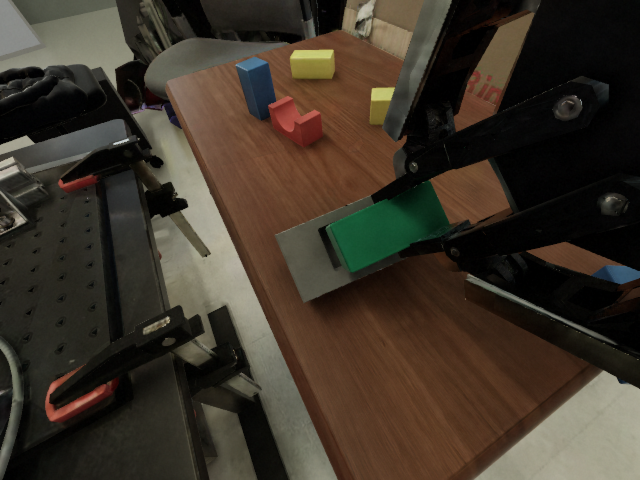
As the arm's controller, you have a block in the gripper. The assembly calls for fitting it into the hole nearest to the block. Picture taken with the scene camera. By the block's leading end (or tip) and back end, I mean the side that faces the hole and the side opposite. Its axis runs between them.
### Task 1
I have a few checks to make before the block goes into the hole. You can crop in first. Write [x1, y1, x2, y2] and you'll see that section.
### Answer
[260, 100, 500, 340]
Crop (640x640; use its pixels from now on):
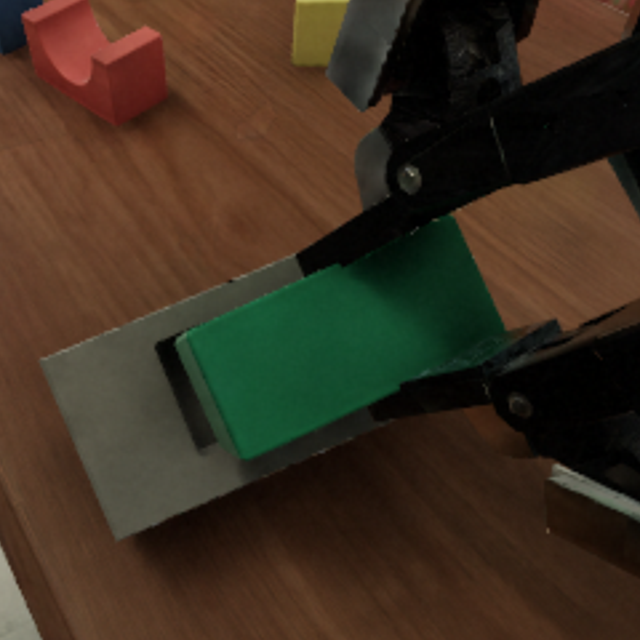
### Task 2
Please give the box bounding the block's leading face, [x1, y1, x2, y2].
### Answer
[171, 238, 448, 451]
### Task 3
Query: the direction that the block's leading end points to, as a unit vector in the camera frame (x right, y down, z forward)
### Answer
[-0.05, 0.02, 1.00]
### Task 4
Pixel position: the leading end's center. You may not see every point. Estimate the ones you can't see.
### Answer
(311, 343)
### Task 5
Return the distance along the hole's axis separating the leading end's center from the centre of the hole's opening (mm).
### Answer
3.5 mm
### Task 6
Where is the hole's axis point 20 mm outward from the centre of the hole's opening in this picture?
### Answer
(318, 353)
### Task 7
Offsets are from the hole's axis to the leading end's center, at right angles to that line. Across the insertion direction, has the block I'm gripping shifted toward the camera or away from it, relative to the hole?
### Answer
It has shifted away from the camera.
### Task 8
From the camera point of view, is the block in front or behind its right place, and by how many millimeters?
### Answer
Behind, 3.3 mm
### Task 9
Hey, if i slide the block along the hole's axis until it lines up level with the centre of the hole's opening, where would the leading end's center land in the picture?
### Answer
(307, 343)
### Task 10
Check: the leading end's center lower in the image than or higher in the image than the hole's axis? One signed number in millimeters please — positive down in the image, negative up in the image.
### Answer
-2.1
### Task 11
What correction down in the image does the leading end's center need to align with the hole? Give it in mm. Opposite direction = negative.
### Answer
2.1
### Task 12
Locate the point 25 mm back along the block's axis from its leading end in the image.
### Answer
(342, 336)
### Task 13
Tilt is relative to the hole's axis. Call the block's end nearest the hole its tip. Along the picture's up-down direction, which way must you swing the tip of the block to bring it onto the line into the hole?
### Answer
Upward
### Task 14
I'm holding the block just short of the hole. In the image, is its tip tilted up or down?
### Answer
Down
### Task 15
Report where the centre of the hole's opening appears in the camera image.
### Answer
(293, 352)
